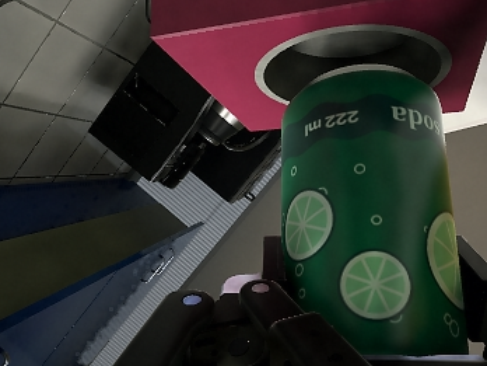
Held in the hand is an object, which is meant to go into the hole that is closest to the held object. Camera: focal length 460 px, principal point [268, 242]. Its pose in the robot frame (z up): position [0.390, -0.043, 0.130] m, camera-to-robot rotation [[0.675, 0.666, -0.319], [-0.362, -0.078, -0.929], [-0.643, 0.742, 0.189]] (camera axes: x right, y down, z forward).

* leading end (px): [357, 104]
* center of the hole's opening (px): [349, 77]
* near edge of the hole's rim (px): [348, 31]
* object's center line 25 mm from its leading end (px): [361, 164]
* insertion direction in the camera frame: [0.01, -1.00, 0.08]
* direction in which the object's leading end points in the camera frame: [0.01, -0.96, 0.29]
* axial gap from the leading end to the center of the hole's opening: 5.3 mm
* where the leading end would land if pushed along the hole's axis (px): [357, 90]
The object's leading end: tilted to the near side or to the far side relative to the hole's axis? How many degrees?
far side, 12°
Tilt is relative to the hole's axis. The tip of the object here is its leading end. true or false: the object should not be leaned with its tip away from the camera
true
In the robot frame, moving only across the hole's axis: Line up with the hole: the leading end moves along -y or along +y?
+y
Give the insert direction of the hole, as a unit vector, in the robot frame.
[-0.68, 0.00, -0.73]
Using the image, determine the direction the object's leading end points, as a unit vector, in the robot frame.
[-0.73, -0.19, -0.66]
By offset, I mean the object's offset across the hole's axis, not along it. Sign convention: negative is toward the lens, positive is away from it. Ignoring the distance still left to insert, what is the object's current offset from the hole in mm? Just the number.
12.6
